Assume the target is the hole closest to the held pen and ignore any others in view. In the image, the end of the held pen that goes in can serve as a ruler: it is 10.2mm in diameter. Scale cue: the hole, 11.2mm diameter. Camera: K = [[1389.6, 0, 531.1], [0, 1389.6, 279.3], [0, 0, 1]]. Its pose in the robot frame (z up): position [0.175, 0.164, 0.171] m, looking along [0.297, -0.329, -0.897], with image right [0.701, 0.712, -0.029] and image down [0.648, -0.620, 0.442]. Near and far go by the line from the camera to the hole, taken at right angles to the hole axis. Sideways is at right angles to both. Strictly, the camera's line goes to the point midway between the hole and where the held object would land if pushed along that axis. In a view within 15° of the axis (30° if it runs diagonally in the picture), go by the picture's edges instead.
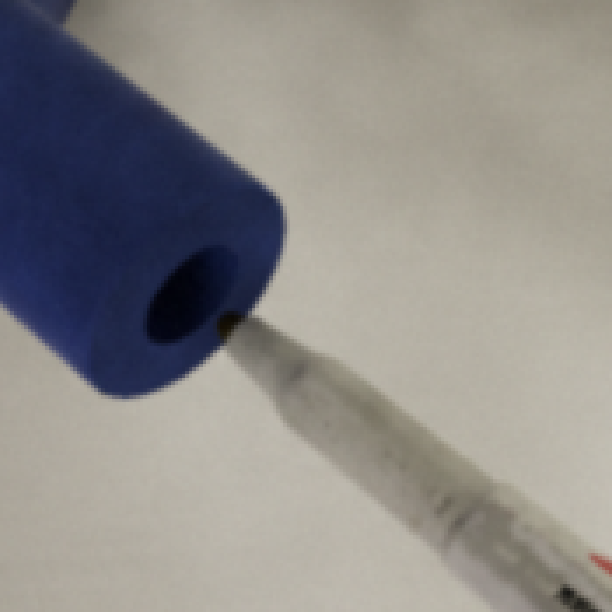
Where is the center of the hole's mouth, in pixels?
(192, 295)

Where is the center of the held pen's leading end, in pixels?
(221, 318)

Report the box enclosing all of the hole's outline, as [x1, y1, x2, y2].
[145, 245, 238, 344]

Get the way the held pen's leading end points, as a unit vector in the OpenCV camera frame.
[-0.78, -0.58, 0.22]

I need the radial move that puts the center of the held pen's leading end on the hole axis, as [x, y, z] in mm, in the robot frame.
[-3.2, 2.2, 4.0]

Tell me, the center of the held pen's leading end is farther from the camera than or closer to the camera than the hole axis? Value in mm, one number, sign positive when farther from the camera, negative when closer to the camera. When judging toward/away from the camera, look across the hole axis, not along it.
5.6

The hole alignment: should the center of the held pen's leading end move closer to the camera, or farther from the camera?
Closer

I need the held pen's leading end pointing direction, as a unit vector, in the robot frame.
[-0.86, -0.27, -0.43]

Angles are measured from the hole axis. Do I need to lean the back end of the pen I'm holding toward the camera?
Yes.

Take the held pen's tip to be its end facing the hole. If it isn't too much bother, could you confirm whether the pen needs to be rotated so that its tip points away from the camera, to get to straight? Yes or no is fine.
Yes
